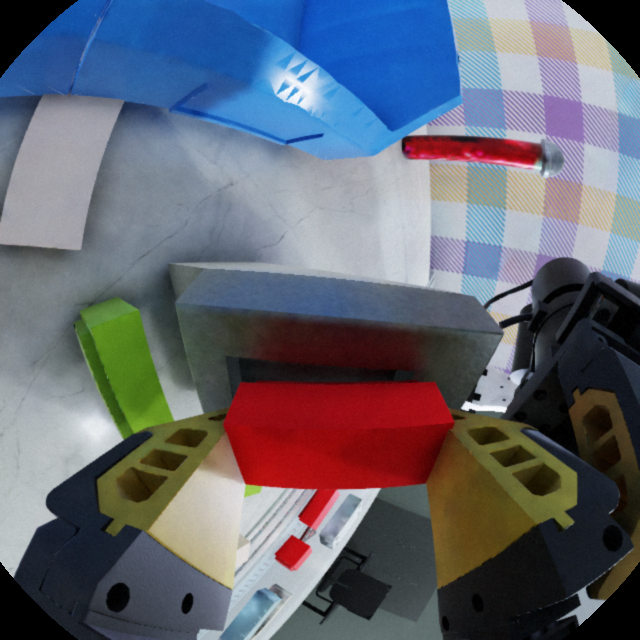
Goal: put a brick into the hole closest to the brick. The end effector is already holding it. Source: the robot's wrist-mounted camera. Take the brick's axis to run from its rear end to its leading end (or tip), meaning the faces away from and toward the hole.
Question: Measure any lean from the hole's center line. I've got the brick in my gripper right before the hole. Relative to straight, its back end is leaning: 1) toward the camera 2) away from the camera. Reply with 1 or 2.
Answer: 1
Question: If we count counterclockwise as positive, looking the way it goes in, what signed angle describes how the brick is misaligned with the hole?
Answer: 7°
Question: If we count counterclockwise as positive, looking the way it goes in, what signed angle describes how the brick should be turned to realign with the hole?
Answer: -7°
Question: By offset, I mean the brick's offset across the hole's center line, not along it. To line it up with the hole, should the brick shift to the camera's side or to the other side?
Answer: the camera's side
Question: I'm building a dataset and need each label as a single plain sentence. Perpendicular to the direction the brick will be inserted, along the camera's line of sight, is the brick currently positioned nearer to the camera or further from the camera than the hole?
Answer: It is positioned further from the camera.
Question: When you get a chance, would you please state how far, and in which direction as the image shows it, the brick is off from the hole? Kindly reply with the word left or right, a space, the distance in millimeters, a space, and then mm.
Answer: right 7.2 mm
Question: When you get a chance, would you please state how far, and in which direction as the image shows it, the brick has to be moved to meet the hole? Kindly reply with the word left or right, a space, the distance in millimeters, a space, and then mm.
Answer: left 7.2 mm
